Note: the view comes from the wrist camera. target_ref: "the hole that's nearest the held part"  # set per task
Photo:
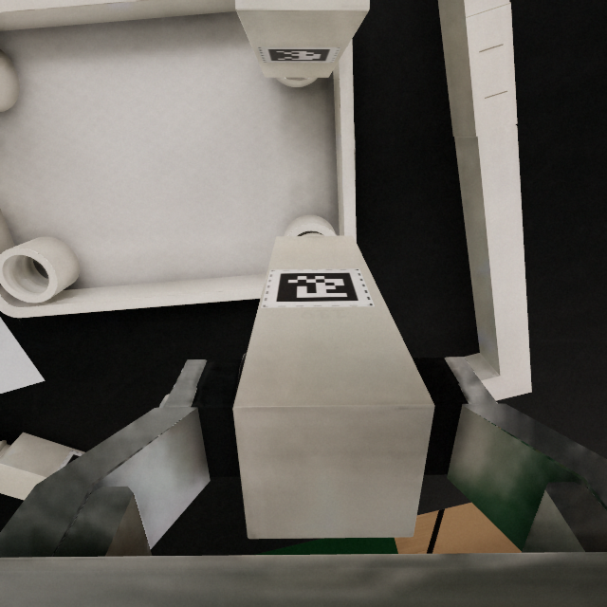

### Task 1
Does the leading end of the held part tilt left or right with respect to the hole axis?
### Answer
Right
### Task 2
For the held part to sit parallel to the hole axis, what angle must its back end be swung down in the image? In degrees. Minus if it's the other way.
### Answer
-1
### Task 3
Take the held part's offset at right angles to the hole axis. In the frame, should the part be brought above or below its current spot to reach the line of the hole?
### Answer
Below
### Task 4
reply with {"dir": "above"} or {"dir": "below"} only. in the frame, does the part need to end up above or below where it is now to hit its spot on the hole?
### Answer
{"dir": "below"}
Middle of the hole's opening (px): [310, 252]
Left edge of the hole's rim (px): [288, 252]
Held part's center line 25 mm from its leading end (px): [314, 271]
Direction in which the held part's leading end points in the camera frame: [0.00, -0.41, 0.91]
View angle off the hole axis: 16°
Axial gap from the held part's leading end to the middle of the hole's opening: 32.7 mm
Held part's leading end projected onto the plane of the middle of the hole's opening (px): [309, 236]
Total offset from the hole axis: 8.9 mm
